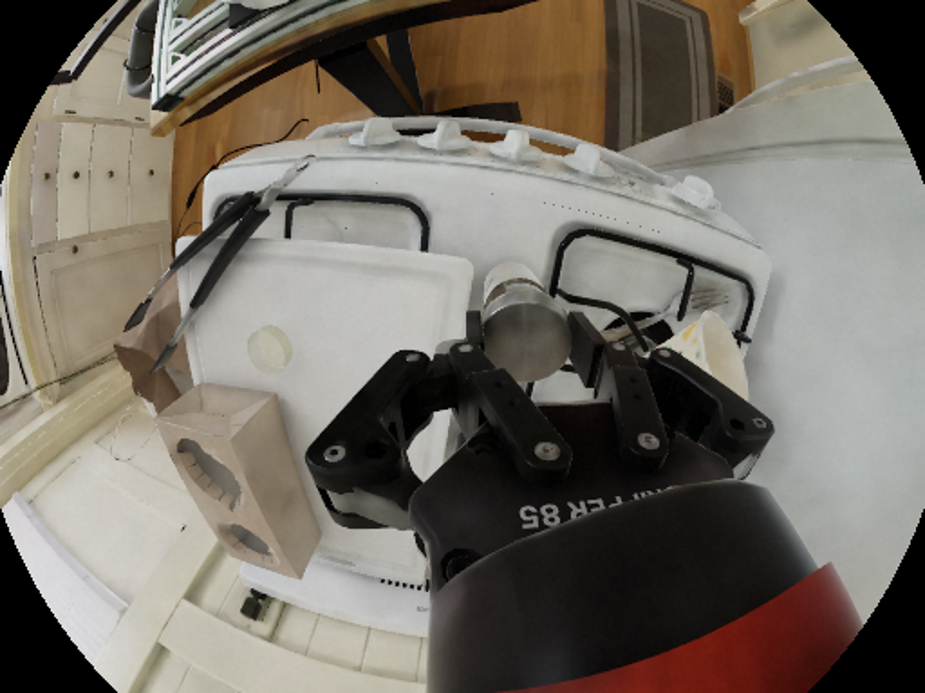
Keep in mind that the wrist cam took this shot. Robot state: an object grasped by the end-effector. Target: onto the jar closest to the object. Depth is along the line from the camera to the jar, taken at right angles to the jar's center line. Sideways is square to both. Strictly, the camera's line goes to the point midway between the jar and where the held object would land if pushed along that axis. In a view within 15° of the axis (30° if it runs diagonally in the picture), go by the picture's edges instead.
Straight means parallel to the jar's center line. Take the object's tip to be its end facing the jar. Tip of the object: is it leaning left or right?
Right.
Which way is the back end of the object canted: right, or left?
It's canted left.
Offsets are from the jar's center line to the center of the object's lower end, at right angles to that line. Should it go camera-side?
No.
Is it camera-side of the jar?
Yes.
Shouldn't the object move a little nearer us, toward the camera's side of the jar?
No
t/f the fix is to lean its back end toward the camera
true
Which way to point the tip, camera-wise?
Away from the camera.
